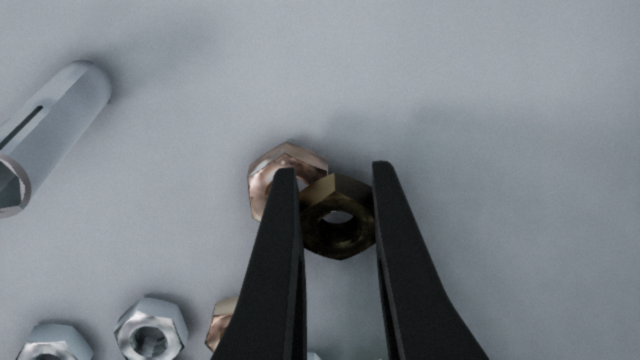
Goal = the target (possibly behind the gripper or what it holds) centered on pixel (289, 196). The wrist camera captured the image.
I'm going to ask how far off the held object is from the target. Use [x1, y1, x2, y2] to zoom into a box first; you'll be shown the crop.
[200, 80, 460, 340]
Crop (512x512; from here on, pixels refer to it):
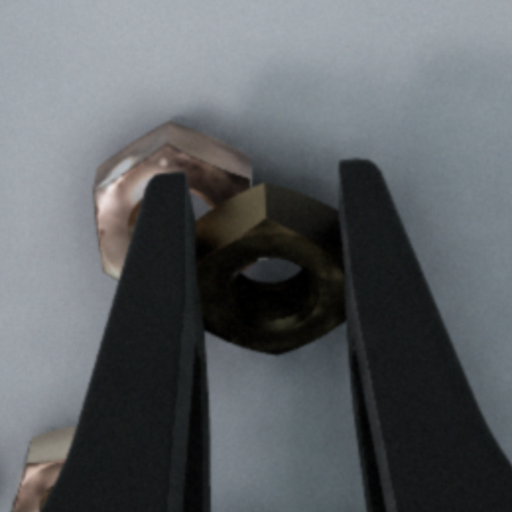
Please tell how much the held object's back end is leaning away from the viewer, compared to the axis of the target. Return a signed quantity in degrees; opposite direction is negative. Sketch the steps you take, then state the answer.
If it were straight, the held object would be seen about 26° from end-on
It's seen about 38° from end-on
Its back end leans 38 - 26 = 12° away from the viewer, so its leading end points toward the viewer
=> 12
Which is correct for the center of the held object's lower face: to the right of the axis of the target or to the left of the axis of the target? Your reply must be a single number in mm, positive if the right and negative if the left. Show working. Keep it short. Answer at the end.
Leading end at (269, 248), target at (175, 230)
Gap along the axis ≈ 2.5 mm
Pushed straight on, it lands at (269, 236)
Its miss has a component of 93.3 px to the right
Scale that way ≈ 9.94 px/mm
Offset = 93.3 / 9.94 = 9.4 mm
=> 9.4
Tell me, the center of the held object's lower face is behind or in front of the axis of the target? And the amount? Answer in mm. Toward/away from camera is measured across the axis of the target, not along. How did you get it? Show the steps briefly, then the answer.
Leading end at (269, 248), target at (175, 230)
Gap along the axis ≈ 2.5 mm
Pushed straight on, it lands at (269, 236)
Its miss has a component of 6.5 px away from the viewer
Scale that way ≈ 8.97 px/mm
Offset = 6.5 / 8.97 = 0.7 mm
=> 0.7 mm behind
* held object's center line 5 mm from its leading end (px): (271, 279)
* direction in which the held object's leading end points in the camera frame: [-0.01, -0.58, 0.81]
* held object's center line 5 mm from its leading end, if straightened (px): (271, 270)
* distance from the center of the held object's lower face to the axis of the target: 9.4 mm
